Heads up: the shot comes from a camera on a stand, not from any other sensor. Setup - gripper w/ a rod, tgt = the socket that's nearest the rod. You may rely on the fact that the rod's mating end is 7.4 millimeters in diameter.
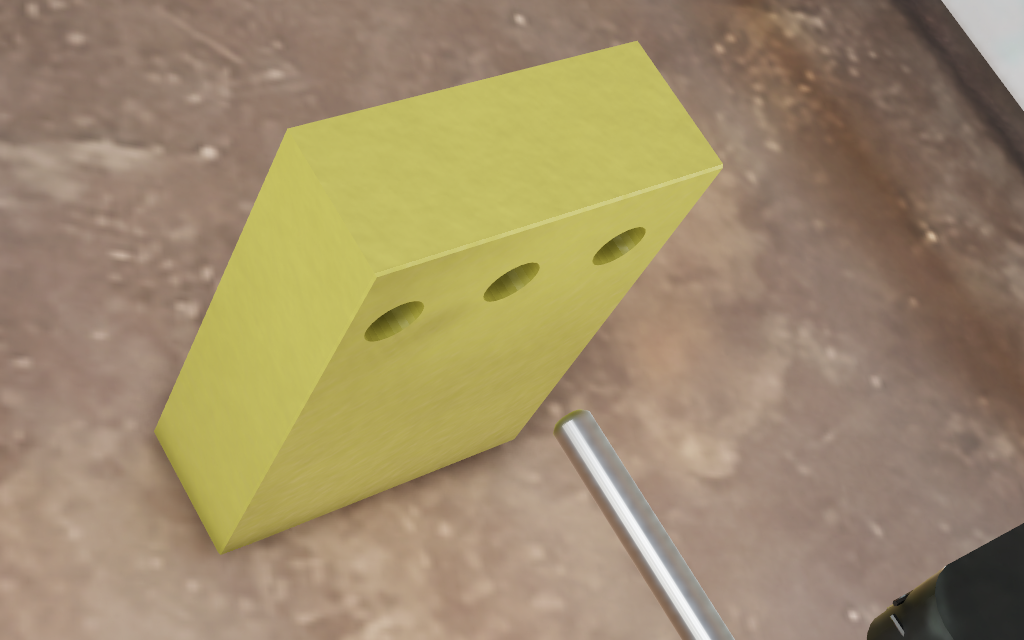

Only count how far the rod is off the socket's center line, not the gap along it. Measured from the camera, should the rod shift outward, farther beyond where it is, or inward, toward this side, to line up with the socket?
Outward
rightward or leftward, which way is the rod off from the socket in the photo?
leftward
